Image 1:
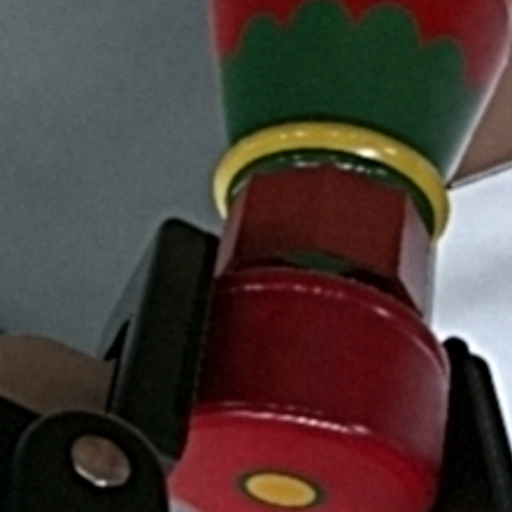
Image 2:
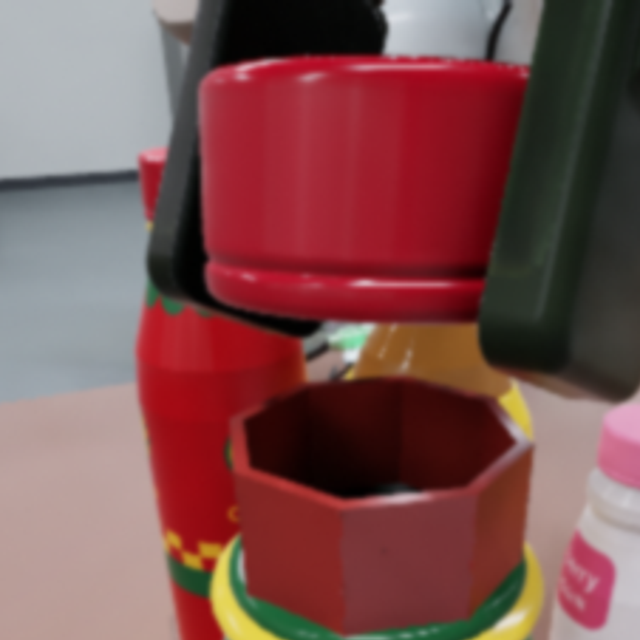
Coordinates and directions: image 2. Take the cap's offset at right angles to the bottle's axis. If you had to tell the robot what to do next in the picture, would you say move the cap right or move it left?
I'd say move it left.
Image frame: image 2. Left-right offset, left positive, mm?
-2 mm
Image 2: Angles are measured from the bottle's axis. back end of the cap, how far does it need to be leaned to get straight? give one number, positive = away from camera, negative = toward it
-9.1°
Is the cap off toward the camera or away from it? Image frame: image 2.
away
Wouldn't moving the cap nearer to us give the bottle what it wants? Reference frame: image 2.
Yes
